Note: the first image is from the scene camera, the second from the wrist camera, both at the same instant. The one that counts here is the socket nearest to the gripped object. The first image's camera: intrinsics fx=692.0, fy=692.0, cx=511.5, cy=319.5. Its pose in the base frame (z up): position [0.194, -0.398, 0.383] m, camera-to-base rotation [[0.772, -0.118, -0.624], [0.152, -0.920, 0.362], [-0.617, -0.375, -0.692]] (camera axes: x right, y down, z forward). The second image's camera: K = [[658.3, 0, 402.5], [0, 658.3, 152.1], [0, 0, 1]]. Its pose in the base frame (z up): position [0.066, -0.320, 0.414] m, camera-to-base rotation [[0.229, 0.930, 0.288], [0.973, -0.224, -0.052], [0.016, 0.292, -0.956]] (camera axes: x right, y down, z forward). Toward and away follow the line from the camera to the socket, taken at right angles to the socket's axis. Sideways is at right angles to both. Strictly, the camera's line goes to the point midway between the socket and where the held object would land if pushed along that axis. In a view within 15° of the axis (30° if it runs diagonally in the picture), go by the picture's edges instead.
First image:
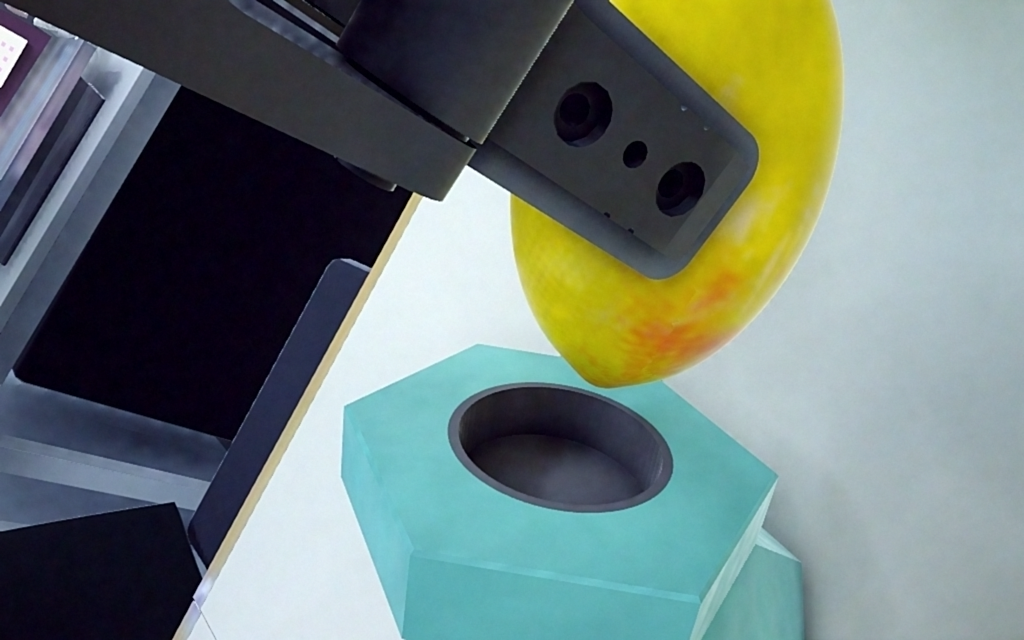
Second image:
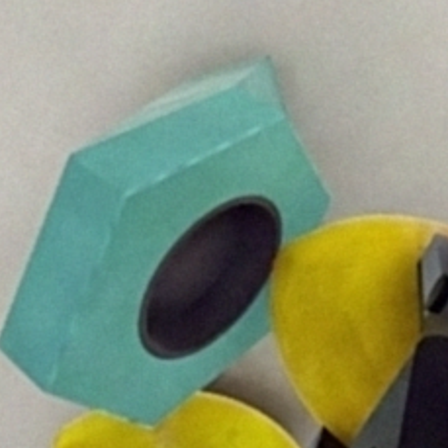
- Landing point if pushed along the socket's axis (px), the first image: (592, 407)

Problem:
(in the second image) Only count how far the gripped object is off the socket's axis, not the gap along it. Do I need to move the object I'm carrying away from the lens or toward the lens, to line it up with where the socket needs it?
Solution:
I need to move it toward the lens.

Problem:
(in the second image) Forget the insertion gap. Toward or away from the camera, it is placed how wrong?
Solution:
Too far away from the camera
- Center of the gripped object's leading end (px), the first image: (597, 384)
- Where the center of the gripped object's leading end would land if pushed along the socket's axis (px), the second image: (264, 241)

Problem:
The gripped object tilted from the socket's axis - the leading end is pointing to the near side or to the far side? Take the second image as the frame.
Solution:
Near side

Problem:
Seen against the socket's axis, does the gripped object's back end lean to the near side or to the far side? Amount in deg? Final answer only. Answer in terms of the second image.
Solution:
Far side, 6 degrees
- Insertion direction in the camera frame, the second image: [-0.81, -0.42, 0.41]
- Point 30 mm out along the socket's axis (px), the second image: (324, 353)
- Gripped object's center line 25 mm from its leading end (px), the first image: (637, 261)
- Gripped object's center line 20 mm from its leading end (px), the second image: (351, 299)
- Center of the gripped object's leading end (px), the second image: (280, 252)
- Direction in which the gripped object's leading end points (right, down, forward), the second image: [-0.82, -0.46, 0.33]
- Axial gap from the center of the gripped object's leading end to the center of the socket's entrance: 4.9 mm
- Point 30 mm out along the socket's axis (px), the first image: (590, 276)
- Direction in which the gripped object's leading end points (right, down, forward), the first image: [-0.23, 0.89, 0.39]
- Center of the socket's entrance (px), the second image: (217, 277)
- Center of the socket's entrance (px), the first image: (560, 437)
